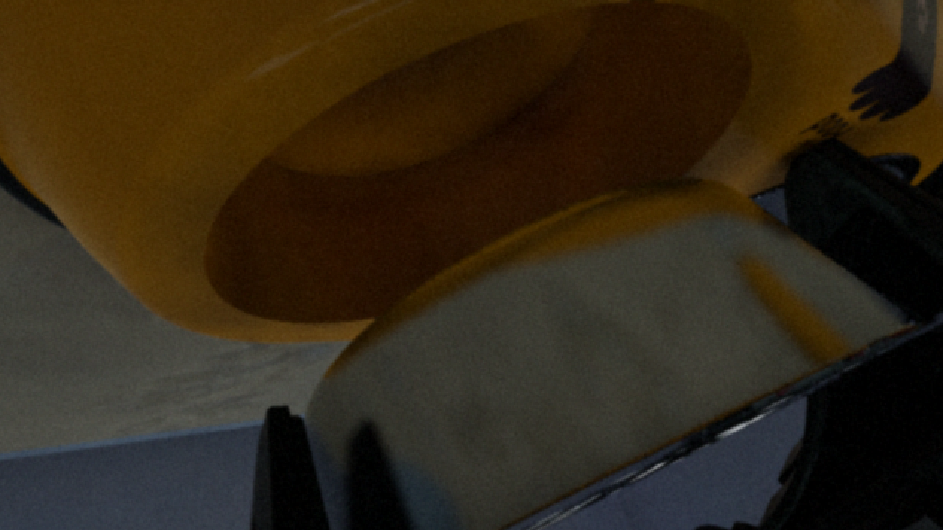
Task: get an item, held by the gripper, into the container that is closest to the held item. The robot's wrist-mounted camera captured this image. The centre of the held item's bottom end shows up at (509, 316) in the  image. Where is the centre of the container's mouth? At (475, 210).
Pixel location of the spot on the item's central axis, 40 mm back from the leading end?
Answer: (603, 480)
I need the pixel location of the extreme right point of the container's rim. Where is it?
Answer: (745, 98)
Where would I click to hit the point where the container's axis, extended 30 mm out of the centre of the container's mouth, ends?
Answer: (521, 326)
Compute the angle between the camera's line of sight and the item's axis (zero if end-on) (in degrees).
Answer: 74 deg
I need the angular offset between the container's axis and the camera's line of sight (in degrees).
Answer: 67 deg
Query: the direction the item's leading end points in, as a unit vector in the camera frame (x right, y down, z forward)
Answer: [-0.42, -0.84, 0.34]
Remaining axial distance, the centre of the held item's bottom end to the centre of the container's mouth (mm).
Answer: 27.2 mm
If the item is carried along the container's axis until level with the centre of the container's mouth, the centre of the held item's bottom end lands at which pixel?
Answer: (467, 212)
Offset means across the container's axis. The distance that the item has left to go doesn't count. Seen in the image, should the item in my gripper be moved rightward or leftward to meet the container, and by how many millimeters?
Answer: Rightward, 1.7 mm
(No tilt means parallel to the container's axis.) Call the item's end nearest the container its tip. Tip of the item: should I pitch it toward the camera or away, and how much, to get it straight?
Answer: Toward, 2°
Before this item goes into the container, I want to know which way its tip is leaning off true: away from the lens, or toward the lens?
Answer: Away from the lens
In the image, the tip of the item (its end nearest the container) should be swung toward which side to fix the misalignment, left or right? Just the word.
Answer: right
